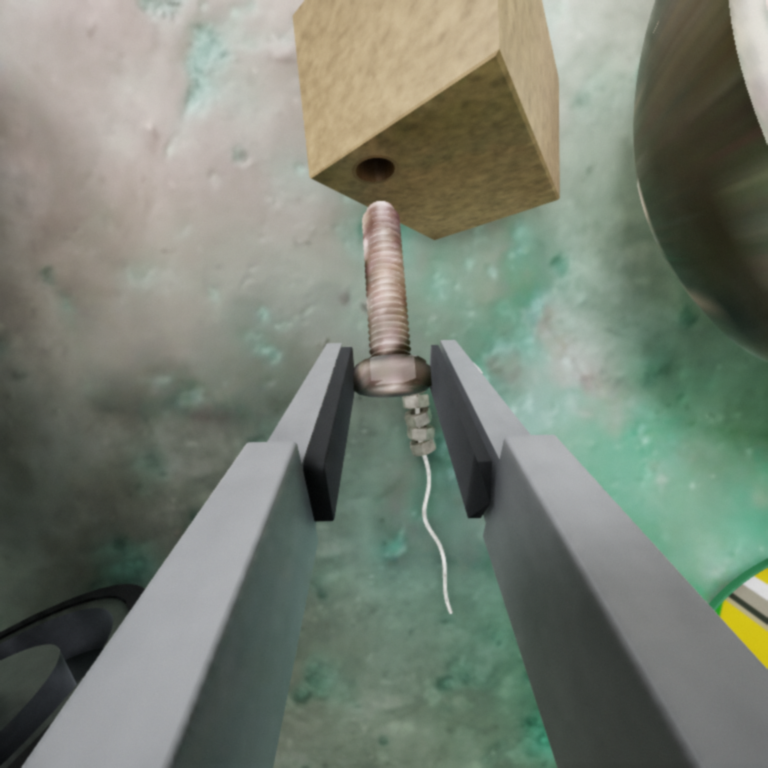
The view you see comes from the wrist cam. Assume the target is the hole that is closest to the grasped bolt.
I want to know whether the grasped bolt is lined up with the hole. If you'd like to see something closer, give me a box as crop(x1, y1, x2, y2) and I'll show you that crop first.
crop(240, 100, 490, 350)
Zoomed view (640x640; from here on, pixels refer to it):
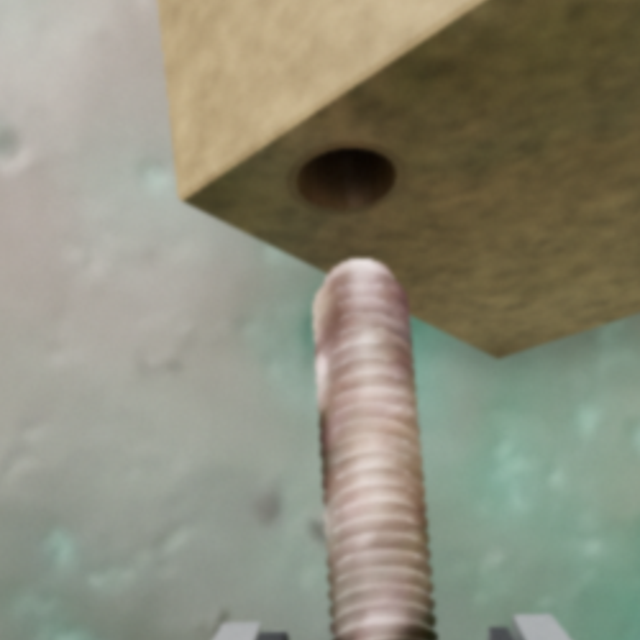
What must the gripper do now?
Tilt the grasped bolt's tail end 19.6° away from the viewer, pivoting on its leading end. Move the grasped bolt 0.5 mm to the left and 3.5 mm away from the viewer. Then slide it straight in.
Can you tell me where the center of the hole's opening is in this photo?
(346, 180)
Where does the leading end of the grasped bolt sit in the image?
(359, 288)
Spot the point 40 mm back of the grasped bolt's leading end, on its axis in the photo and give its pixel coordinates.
(380, 593)
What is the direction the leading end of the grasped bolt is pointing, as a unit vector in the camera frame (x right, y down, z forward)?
[-0.06, -0.97, 0.22]
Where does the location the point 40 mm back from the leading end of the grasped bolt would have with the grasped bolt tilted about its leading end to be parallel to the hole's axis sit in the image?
(385, 617)
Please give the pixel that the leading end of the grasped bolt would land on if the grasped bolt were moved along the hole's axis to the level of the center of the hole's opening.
(349, 162)
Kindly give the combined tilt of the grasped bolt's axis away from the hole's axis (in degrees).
19.6°
